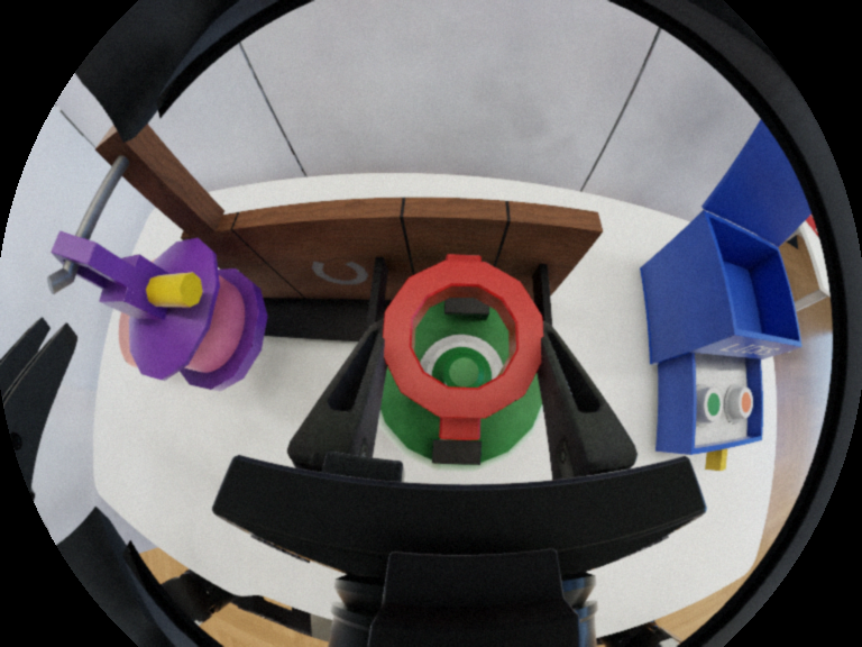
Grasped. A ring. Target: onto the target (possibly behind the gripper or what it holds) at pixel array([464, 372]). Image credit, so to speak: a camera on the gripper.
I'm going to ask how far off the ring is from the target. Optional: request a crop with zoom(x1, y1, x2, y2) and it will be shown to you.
zoom(270, 170, 590, 490)
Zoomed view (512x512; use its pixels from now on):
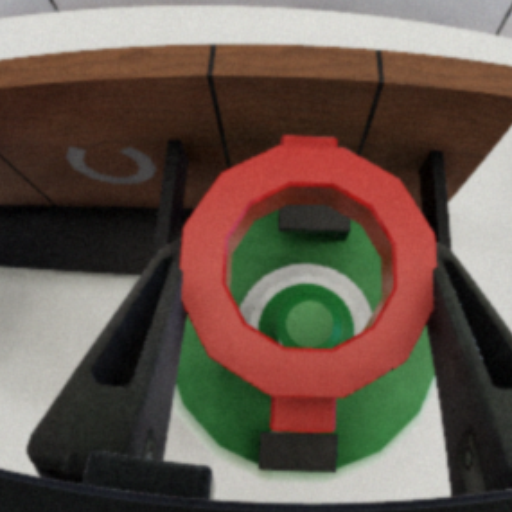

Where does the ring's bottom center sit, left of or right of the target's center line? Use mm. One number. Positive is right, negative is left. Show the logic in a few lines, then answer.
Bottom at (306, 276), target at (310, 323)
Gap along the axis ≈ 18.4 mm
Pushed straight on, it lands at (303, 290)
Its miss has a component of 6.1 px left
Scale that way ≈ 3.36 px/mm
Offset = 6.1 / 3.36 = 1.8 mm
Final answer: -1.8

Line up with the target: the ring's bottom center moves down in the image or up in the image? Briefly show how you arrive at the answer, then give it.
Bottom at (306, 276), target at (310, 323)
Gap along the axis ≈ 18.4 mm
Pushed straight on, it lands at (303, 290)
Its miss has a component of 33.5 px up in the image
Scale that way ≈ 3.31 px/mm
Offset = 33.5 / 3.31 = 10.1 mm
Final answer: down

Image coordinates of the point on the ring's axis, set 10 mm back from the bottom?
(309, 267)

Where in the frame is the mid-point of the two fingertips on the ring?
(307, 256)

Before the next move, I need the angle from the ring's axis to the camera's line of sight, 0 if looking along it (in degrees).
13°

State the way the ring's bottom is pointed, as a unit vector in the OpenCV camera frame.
[0.03, 0.28, 0.96]

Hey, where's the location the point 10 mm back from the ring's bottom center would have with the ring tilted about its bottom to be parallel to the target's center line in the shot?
(309, 267)

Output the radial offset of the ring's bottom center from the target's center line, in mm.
10.3 mm
